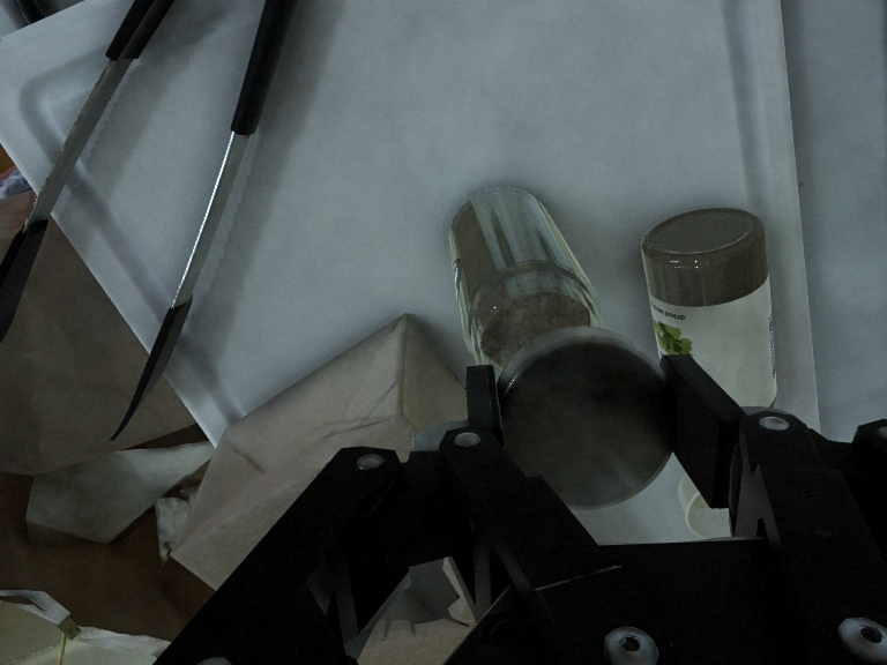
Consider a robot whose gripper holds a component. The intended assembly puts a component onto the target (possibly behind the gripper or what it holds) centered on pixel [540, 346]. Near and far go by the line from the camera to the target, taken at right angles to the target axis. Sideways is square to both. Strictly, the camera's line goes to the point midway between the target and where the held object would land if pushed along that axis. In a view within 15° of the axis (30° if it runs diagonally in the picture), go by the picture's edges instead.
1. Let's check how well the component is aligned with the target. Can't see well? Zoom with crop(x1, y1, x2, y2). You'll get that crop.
crop(410, 250, 700, 540)
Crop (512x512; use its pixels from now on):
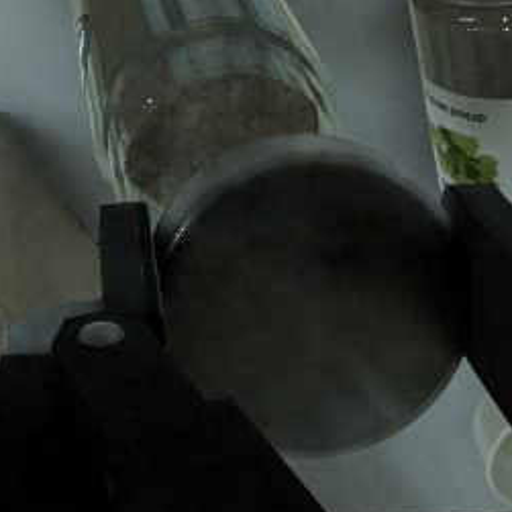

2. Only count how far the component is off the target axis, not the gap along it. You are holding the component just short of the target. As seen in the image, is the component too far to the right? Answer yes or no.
Yes

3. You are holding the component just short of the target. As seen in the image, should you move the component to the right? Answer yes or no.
No

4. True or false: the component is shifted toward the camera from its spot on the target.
False

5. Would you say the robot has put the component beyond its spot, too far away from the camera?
Yes

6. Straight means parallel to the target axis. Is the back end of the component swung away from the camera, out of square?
No

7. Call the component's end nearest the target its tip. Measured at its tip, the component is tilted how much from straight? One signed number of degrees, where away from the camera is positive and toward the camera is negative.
+19°
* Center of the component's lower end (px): (295, 281)
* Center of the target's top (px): (230, 169)
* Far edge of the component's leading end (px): (349, 413)
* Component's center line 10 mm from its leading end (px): (309, 303)
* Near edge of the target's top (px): (192, 72)
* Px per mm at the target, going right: 6.1
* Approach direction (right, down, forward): [-0.05, -0.49, 0.87]
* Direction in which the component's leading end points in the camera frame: [0.01, -0.18, 0.98]
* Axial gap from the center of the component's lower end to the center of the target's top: 26.4 mm
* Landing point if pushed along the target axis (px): (258, 188)
